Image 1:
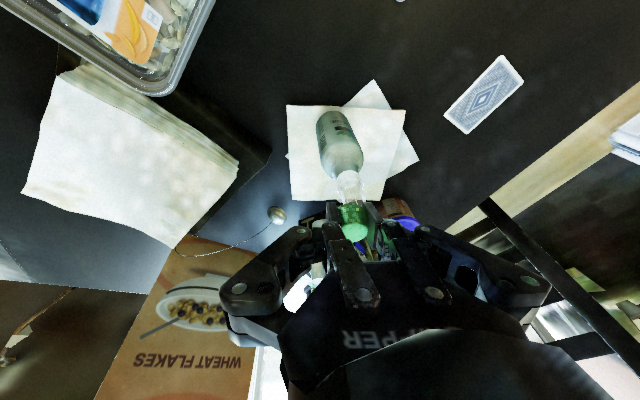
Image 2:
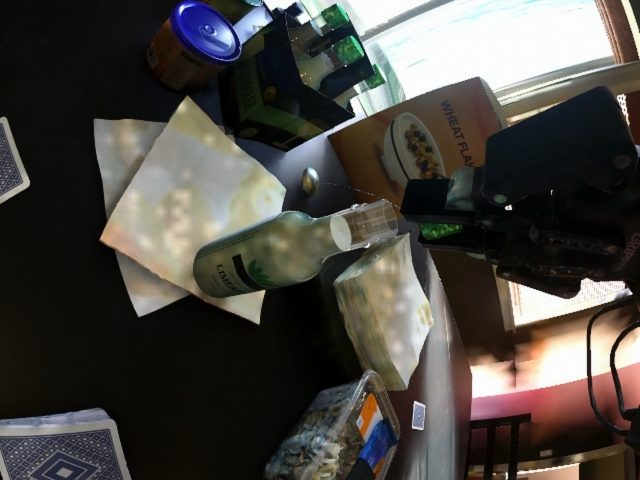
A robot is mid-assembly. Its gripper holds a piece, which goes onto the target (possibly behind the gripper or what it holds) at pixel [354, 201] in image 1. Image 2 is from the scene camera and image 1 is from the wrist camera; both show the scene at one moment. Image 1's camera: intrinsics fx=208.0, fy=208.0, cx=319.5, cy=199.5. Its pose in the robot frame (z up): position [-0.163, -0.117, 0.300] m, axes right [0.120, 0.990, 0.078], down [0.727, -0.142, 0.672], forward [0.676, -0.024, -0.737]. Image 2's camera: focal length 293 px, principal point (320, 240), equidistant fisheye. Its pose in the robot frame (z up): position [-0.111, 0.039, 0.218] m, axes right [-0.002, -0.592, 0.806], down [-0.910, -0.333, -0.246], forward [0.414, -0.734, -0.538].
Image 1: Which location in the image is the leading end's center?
(348, 214)
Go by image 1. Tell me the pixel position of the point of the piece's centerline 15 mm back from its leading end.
(351, 228)
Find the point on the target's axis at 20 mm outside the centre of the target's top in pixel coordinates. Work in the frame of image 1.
(359, 218)
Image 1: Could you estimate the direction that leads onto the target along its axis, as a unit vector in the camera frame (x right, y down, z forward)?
[-0.08, -0.67, 0.74]
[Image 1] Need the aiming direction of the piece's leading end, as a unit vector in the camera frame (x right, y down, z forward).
[-0.06, -0.66, 0.75]
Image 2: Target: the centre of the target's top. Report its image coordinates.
(390, 216)
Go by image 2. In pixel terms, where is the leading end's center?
(422, 217)
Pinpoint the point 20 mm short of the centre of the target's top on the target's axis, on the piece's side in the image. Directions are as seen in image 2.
(425, 206)
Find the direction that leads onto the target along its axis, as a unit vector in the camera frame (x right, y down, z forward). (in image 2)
[-0.81, 0.25, 0.54]
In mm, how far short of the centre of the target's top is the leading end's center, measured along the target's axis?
15 mm
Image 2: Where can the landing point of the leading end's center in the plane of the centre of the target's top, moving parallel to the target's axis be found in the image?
(396, 225)
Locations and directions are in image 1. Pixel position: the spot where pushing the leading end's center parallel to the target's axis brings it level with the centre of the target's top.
(345, 201)
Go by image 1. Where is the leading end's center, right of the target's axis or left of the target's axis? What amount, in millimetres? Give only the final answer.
Left, 8 mm
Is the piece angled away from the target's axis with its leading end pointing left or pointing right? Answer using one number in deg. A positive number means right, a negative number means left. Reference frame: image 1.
+1
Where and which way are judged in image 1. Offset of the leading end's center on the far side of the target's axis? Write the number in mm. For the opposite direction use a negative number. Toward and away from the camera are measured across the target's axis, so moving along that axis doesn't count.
-3
